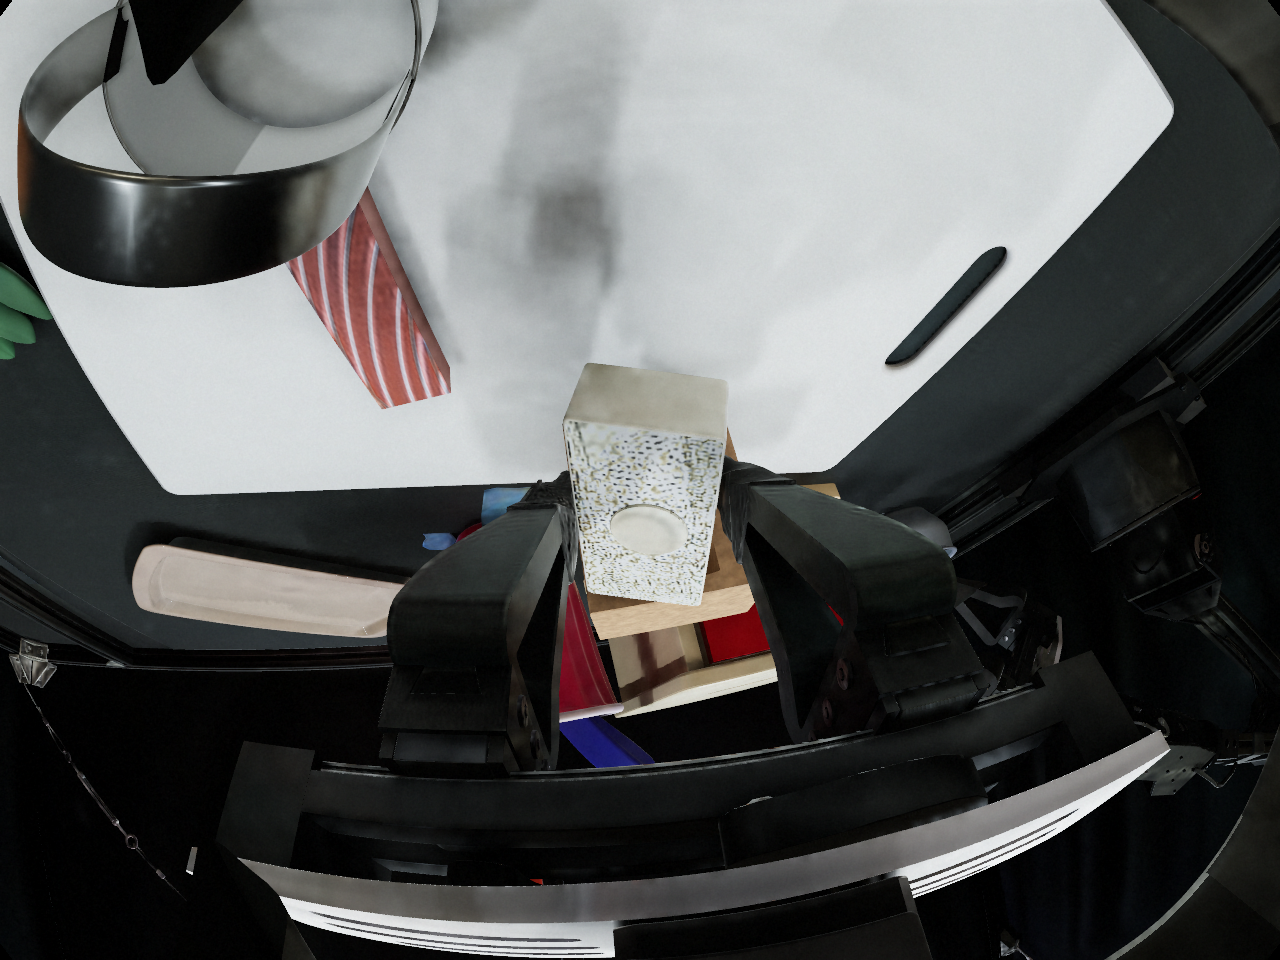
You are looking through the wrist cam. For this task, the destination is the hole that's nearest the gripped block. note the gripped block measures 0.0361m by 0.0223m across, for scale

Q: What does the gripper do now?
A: Swing the gripped block's rear end 16° closer to the camera, pivoting on its leading end. Turn it 19° counterclockwise, as seen from its rear end. Shift the gripped block 4.3 mm right and 11.5 mm farther from the camera. Then guide it straight in.

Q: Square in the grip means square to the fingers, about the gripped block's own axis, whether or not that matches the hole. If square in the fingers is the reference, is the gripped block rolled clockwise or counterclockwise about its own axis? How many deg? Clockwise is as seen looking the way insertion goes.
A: Clockwise, 14°

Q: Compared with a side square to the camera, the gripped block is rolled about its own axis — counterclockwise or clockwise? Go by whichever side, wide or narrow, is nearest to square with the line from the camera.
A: Clockwise
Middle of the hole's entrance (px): (662, 551)
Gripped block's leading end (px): (648, 572)
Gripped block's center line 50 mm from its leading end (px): (649, 464)
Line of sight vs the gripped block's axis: 33°
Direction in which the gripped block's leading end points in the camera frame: [0.01, 0.68, 0.73]
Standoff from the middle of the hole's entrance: 11.2 mm
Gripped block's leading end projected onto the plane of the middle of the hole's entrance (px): (647, 581)
